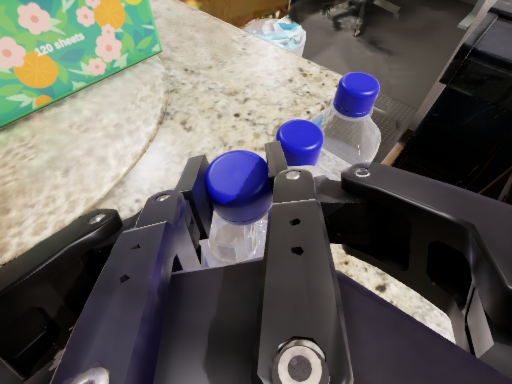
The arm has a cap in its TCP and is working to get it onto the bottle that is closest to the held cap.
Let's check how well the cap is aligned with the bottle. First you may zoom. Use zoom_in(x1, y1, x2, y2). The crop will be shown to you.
zoom_in(180, 160, 300, 280)
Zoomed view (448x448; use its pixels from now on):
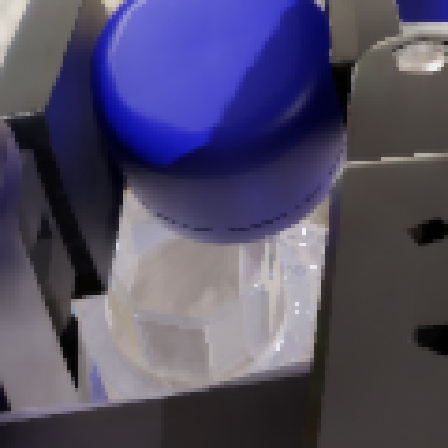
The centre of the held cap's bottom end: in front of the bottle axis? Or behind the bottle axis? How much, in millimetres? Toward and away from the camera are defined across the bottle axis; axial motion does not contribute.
Behind, 10.3 mm
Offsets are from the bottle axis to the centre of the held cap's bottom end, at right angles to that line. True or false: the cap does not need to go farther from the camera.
True
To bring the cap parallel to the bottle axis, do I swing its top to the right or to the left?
Right
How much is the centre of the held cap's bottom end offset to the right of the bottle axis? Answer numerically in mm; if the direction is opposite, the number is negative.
7.0
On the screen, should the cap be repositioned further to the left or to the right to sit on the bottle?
It should be repositioned further to the left.
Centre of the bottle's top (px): (189,244)
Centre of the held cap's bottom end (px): (234,141)
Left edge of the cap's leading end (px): (122,159)
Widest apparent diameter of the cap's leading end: 227 px
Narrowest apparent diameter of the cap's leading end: 193 px
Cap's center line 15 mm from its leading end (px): (215,76)
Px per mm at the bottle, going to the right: 7.8
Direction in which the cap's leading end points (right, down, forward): [0.11, 0.52, 0.85]
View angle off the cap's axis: 32 degrees
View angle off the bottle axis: 28 degrees
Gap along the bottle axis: 7.1 mm
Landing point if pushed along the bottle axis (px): (236,170)
